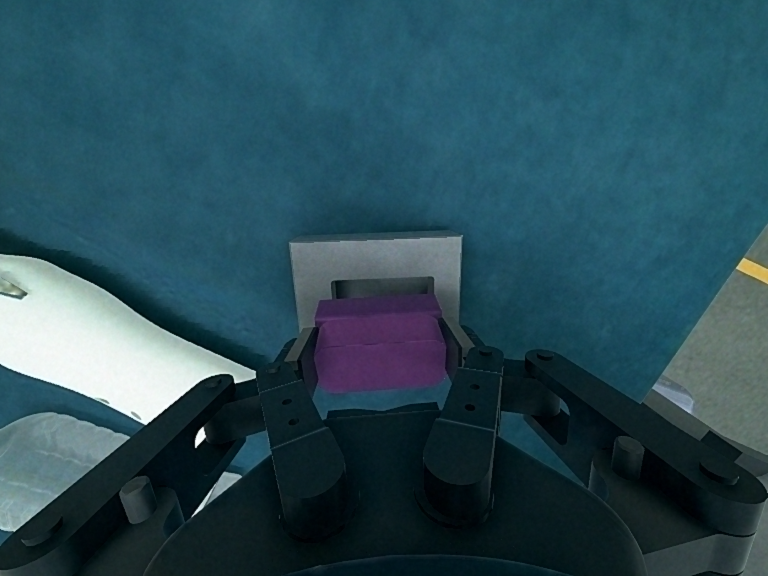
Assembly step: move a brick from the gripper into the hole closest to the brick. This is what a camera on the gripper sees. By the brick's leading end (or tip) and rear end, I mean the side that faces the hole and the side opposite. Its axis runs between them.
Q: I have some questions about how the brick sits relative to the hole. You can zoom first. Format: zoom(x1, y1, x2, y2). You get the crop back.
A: zoom(260, 220, 490, 450)
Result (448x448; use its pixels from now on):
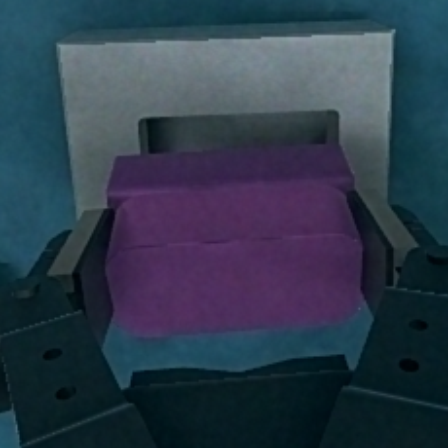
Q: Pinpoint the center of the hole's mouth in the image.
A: x=240, y=163
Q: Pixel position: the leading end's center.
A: x=230, y=195
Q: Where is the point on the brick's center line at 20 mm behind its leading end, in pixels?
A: x=233, y=239
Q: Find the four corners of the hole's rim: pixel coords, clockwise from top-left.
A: x=137, y=118, x=339, y=109, x=338, y=205, x=145, y=214
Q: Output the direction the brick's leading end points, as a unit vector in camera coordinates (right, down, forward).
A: [-0.06, -0.48, 0.87]
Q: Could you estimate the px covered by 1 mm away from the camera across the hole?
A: 2.7
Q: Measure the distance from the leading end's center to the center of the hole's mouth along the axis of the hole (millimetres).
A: 30
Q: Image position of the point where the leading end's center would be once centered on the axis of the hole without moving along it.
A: x=245, y=196
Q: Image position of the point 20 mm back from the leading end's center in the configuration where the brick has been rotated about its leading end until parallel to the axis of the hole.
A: x=233, y=225
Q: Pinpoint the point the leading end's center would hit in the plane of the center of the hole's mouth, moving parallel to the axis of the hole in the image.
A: x=228, y=162
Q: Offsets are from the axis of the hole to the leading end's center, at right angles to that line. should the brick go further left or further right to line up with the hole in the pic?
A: further right
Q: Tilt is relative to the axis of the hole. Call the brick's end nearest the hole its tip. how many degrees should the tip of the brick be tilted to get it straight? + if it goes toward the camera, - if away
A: -12°
